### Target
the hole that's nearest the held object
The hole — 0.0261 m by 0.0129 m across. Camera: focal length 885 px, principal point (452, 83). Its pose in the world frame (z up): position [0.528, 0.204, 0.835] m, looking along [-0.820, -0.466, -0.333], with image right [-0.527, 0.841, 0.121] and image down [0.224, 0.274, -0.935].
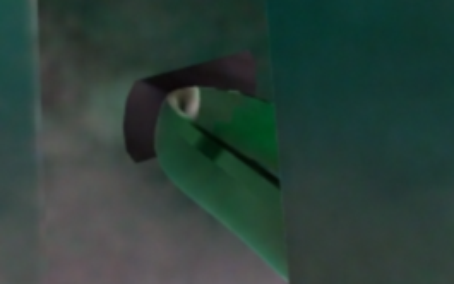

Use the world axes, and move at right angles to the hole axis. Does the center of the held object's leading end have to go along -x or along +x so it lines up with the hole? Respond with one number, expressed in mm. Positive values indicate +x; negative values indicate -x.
-3.6
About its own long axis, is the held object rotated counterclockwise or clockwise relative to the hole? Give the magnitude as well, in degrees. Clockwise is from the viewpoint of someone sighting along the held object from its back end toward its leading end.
clockwise, 8°
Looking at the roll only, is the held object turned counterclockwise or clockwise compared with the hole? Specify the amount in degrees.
clockwise, 8°
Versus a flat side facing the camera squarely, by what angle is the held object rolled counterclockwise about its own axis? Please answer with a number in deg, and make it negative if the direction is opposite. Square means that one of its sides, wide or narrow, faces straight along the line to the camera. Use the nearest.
32
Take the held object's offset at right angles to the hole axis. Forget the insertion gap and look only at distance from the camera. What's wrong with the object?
Too close to the camera.
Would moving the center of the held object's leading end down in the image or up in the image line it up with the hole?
up
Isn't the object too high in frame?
No
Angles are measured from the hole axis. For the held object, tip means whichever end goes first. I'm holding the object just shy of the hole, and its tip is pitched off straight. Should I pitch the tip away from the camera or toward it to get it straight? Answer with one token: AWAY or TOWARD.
TOWARD
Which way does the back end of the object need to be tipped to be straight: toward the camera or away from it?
The back end needs to be tipped away from the camera.
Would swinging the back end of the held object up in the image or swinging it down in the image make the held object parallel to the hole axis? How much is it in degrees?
up, 6°
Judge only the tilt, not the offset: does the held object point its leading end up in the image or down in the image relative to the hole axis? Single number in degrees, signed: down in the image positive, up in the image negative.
-6
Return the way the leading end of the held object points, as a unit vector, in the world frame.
[-0.25, -0.97, -0.02]
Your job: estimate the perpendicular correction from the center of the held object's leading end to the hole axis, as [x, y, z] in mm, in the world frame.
[-3.6, 0.0, -0.1]
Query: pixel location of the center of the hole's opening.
(194, 104)
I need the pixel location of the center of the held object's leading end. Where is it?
(187, 113)
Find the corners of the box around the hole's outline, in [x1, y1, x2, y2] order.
[122, 52, 256, 160]
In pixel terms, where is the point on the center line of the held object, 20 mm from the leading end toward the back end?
(261, 163)
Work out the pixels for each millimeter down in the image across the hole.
6.7
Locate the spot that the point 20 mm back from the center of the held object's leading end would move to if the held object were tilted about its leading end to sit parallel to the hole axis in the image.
(290, 156)
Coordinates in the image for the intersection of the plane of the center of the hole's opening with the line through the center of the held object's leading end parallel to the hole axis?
(176, 109)
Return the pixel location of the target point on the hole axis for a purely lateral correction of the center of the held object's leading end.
(205, 108)
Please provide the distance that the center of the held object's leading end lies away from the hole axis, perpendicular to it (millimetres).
3.6 mm
